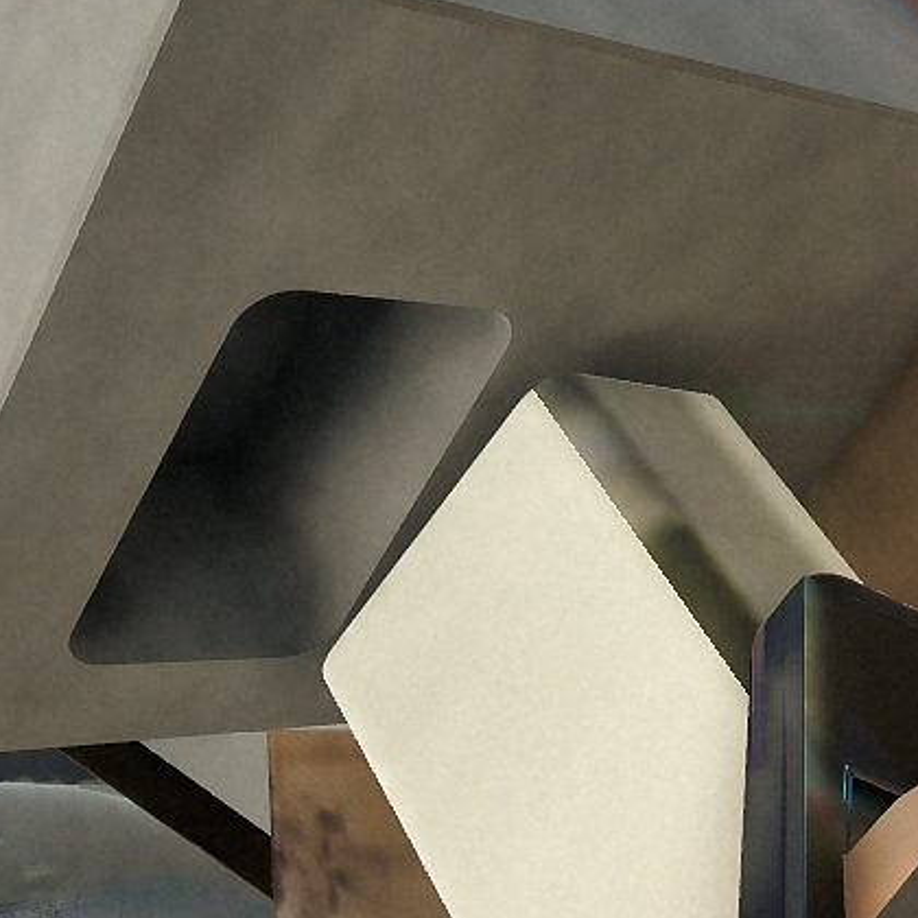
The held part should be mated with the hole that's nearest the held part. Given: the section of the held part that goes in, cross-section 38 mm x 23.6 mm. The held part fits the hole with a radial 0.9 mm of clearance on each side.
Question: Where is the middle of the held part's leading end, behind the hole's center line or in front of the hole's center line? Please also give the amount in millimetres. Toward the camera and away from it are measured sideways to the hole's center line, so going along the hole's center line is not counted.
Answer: behind, 17.1 mm

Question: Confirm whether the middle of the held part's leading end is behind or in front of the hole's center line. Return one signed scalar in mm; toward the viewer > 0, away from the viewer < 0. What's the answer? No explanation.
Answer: -17.1

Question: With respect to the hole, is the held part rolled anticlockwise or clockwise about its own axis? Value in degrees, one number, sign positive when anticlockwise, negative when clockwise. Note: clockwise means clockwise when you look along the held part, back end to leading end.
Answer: -6

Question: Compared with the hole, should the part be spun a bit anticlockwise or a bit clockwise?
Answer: anticlockwise

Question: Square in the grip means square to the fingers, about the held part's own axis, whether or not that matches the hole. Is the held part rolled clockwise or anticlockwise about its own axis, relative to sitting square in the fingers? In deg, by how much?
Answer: clockwise, 9°

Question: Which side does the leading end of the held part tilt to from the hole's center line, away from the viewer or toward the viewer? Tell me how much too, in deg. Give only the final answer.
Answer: toward, 1°

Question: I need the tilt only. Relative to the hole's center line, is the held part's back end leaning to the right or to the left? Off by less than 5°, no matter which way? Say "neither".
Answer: neither

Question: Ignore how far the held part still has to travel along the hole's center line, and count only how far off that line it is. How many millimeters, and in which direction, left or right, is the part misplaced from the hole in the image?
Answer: 14.4 mm, right

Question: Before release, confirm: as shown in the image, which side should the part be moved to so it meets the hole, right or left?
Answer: Left

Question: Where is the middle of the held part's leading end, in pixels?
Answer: (517, 535)

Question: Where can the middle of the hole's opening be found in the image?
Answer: (289, 492)

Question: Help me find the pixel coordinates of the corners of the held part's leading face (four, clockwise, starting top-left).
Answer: (537, 358), (729, 390), (500, 680), (303, 682)

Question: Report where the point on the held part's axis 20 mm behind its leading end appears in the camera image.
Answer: (632, 715)

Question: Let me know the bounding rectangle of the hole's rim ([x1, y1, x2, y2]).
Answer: [53, 284, 528, 668]

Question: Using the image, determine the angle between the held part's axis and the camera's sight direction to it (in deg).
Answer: 59°

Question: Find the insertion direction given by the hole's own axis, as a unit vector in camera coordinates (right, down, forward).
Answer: [-0.46, -0.66, 0.59]

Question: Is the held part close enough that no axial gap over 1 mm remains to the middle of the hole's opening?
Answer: no

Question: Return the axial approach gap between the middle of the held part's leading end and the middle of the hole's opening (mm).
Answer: 3.3 mm

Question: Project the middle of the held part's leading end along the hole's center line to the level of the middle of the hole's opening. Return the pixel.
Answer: (500, 509)

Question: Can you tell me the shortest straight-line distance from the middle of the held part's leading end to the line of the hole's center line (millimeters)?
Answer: 22.4 mm

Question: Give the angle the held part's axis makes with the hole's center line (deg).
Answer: 2°
